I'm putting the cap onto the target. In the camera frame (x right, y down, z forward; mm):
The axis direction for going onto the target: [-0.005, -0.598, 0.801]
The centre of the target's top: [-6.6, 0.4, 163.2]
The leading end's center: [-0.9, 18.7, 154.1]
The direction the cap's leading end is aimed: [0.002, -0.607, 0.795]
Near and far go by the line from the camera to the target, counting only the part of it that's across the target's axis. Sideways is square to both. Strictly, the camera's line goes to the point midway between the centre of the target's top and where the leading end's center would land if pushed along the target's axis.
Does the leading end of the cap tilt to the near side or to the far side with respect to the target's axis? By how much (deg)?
Near side, 0.6 degrees

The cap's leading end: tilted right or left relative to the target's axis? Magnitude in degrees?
Right, 0.4 degrees

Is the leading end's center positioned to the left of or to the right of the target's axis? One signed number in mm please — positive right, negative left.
+5.9

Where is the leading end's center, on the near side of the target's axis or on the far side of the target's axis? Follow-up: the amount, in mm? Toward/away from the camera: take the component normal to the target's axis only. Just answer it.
Far side, 9.0 mm
